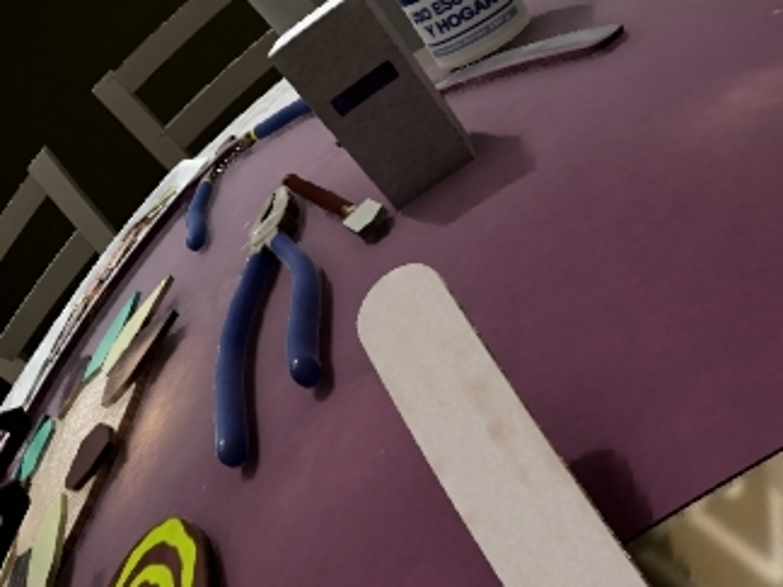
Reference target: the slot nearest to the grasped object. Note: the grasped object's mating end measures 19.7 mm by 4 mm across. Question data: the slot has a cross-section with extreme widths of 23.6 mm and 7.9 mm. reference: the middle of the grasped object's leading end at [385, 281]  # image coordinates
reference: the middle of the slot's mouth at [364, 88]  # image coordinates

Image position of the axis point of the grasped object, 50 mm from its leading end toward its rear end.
[495, 462]
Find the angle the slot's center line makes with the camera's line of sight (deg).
15 deg
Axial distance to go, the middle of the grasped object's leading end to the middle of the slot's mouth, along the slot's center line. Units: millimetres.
Can't tell exactly from this far: probably 137 to 168 mm. A closer look would help.
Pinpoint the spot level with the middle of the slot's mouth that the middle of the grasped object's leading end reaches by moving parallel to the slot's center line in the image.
[378, 87]
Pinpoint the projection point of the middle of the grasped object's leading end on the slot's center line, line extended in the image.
[360, 284]
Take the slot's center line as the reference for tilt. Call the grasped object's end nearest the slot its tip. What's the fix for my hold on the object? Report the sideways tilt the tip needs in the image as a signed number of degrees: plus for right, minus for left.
18°
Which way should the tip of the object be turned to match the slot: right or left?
Right
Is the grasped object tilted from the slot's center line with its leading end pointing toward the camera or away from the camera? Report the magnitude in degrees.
toward, 14 deg
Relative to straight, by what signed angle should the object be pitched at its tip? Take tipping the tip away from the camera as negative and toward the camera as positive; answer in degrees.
-14°
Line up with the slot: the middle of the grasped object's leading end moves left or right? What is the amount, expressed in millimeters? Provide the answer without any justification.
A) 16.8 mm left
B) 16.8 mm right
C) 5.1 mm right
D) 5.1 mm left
D
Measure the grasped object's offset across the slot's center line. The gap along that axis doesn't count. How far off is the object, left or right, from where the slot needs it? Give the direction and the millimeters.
5.1 mm right
